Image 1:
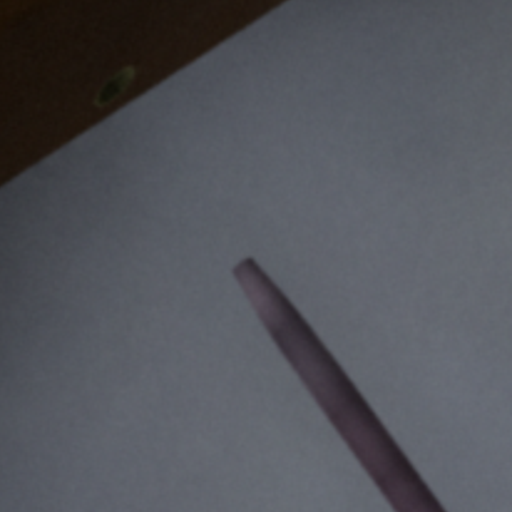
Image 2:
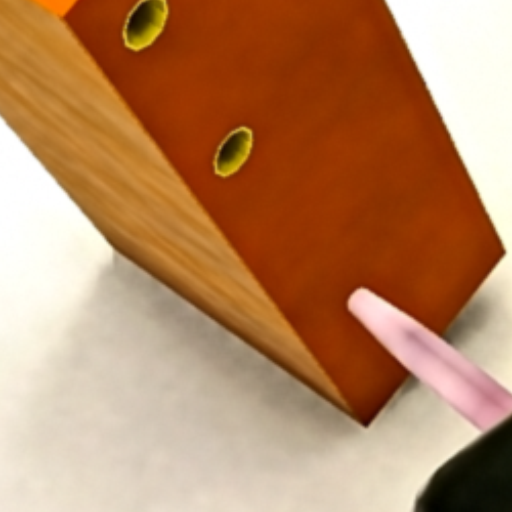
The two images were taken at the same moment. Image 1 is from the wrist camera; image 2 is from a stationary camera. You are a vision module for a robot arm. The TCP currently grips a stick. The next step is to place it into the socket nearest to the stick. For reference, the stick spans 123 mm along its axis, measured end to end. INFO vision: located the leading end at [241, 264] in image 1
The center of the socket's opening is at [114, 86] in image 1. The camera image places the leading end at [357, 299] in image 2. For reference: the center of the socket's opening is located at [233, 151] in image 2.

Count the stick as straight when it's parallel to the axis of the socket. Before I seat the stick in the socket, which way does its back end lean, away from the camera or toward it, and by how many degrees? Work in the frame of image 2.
Toward the camera, by 9 degrees.
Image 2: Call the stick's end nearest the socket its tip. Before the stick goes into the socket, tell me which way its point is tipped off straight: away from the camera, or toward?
Away
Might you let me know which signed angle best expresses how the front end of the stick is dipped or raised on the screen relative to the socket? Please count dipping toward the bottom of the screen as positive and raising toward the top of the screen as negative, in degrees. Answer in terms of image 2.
-4°
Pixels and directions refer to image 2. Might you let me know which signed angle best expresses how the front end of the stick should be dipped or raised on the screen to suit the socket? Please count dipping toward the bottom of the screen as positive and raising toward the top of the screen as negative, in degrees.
+4°
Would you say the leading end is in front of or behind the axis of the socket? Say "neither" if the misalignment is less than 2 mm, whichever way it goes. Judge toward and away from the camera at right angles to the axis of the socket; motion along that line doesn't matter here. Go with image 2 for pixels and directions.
In front
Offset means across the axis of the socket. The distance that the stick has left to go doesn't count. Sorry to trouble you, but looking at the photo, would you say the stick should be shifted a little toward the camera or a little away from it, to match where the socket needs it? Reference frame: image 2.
away
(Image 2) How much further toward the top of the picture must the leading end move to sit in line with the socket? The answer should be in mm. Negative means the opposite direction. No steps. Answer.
5
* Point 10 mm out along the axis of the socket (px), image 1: [183, 151]
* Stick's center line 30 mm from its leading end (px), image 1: [406, 492]
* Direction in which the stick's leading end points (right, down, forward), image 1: [-0.59, -0.81, 0.04]
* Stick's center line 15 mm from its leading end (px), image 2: [462, 385]
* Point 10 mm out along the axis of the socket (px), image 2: [306, 200]
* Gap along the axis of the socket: 22 mm
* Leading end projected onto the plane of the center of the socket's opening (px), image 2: [193, 188]
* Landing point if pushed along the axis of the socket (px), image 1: [95, 123]
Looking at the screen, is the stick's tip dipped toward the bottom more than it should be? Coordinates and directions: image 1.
No
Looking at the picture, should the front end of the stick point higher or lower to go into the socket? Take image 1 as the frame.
lower
